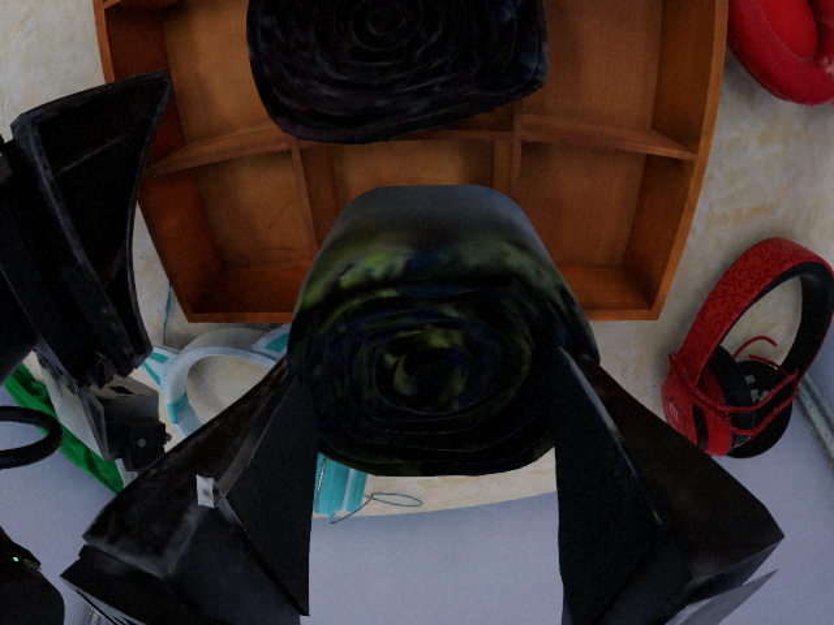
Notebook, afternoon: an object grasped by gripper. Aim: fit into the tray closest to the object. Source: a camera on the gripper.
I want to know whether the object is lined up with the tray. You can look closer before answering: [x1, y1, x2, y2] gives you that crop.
[130, 120, 620, 610]
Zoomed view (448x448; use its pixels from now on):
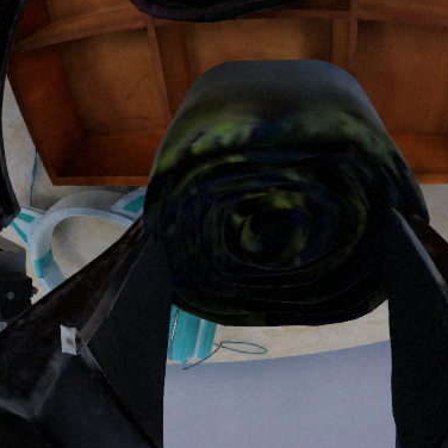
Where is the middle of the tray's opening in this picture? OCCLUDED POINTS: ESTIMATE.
(255, 106)
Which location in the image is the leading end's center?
(279, 147)
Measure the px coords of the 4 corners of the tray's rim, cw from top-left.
(154, 26), (349, 17), (337, 175), (184, 177)
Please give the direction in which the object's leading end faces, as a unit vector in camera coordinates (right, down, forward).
[0.03, -0.58, 0.81]
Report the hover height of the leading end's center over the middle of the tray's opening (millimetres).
17.1
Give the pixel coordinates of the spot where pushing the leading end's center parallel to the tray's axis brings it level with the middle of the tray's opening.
(279, 127)
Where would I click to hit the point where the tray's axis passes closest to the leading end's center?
(253, 125)
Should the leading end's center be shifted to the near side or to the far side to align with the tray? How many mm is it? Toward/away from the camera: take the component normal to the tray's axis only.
10.7 mm to the near side
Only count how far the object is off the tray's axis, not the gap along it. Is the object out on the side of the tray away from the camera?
Yes
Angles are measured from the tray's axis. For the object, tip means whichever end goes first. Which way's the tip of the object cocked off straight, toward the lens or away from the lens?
Away
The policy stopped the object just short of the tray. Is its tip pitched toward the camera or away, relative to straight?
Its tip is pitched away from the camera.
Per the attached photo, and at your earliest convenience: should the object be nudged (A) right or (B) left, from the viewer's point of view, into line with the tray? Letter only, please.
B
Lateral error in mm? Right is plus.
11.5 mm
